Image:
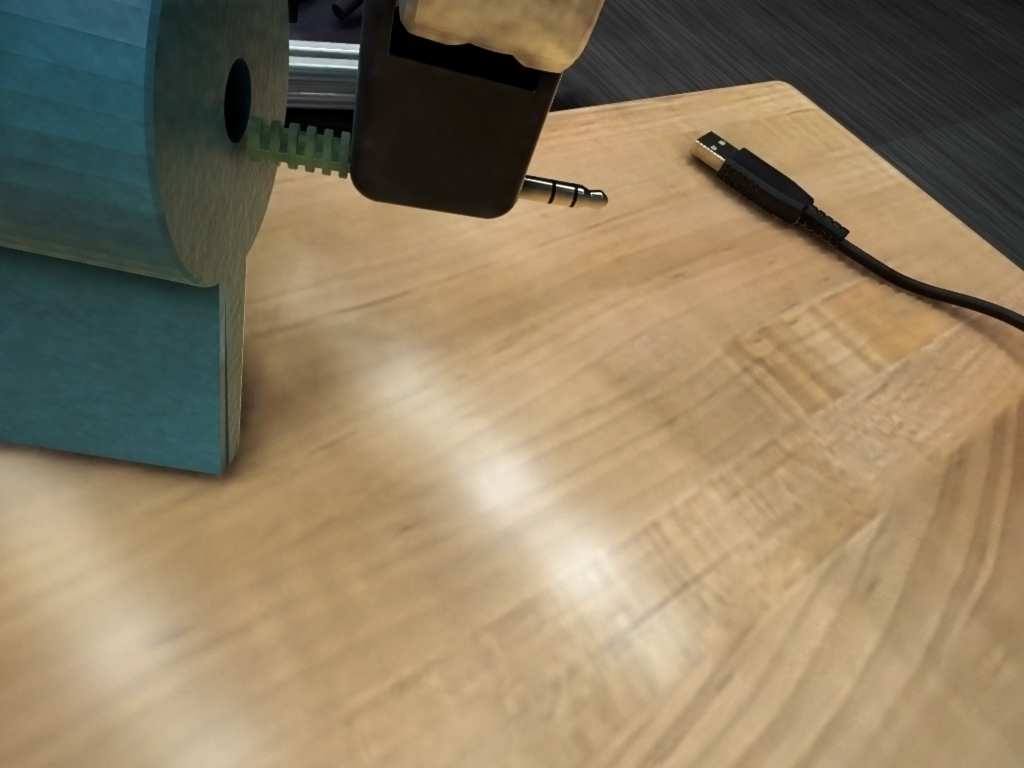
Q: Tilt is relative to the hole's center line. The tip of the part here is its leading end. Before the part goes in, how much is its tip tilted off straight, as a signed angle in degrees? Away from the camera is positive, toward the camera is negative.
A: -8°
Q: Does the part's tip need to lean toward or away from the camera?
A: It needs to lean away from the camera.
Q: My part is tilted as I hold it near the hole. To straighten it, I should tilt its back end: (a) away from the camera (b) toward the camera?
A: b
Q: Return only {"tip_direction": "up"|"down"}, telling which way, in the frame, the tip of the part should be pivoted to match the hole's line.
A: {"tip_direction": "up"}
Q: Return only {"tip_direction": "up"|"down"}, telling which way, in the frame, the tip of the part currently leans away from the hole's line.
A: {"tip_direction": "down"}
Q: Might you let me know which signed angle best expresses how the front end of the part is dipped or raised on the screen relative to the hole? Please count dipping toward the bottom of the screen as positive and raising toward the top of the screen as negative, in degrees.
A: +4°
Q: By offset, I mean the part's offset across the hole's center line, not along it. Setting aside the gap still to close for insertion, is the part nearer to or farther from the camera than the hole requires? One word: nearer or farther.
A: farther
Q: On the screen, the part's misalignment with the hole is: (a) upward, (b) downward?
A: (b) downward
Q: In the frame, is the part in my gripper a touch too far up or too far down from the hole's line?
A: down
